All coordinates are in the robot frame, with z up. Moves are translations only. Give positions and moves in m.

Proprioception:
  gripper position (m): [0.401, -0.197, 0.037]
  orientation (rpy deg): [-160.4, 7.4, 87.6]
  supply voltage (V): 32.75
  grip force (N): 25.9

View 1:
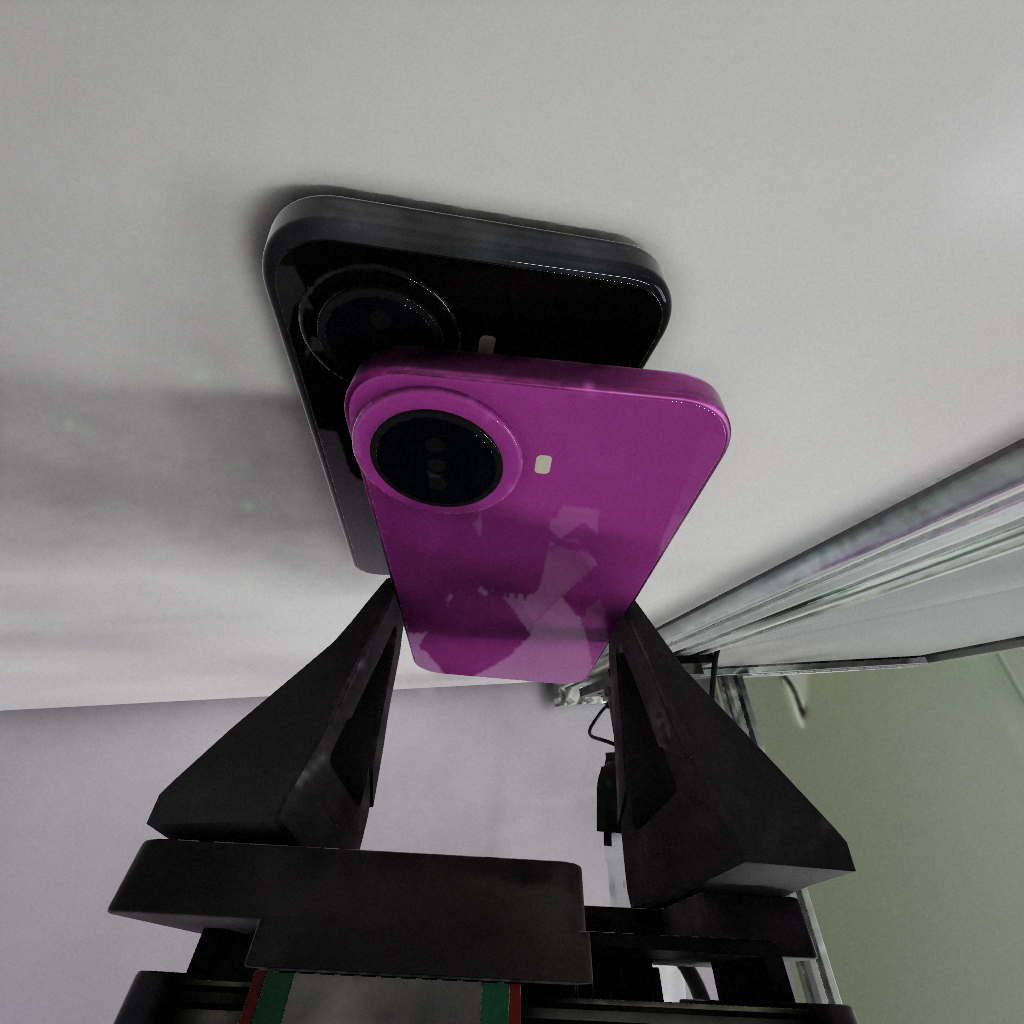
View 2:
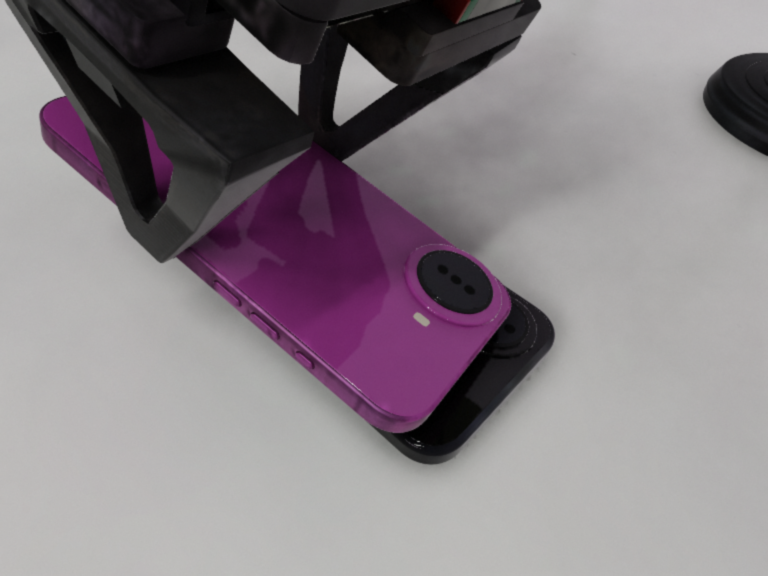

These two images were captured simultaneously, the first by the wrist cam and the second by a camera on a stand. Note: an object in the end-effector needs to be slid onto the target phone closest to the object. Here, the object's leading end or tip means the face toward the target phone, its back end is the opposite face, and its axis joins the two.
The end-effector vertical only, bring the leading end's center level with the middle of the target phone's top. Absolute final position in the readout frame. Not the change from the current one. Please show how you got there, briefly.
Now at [0.401, -0.197, 0.037]
Move by [0.000, 0.000, -0.022]
x: 0.401 + 0.000 = 0.401
y: -0.197 + 0.000 = -0.197
z: 0.037 - 0.022 = 0.015
Answer: [0.401, -0.197, 0.015]
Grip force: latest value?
25.9 N
